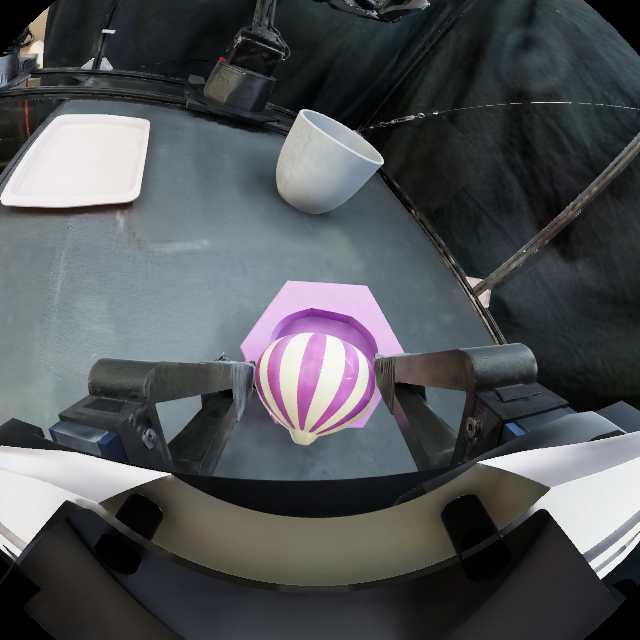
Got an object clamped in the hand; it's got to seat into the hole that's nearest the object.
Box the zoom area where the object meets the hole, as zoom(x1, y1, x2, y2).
zoom(170, 220, 480, 530)
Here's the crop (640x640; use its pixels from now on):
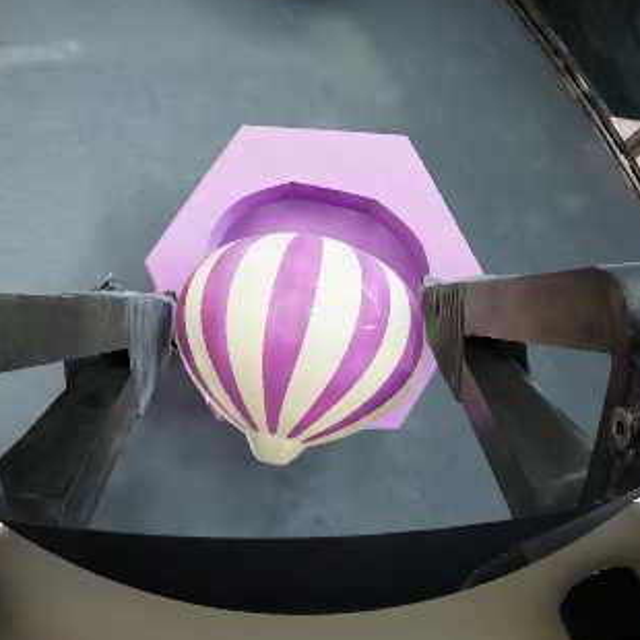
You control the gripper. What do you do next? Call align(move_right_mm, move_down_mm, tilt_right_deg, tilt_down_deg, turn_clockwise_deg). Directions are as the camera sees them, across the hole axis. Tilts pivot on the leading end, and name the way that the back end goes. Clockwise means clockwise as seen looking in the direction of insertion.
align(5.3, -19.2, 2, 17, 0)
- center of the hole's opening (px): [317, 273]
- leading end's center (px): [298, 343]
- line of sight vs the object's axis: 18 degrees
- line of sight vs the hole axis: 8 degrees
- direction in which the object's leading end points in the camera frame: [0.00, 0.52, 0.86]
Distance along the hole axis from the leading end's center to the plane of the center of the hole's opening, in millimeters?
Can't tell exactly from nearly end-on: roughly 20 to 37 mm. A side view would settle it.
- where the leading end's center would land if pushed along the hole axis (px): [297, 344]
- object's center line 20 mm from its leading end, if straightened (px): [299, 341]
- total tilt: 17 degrees
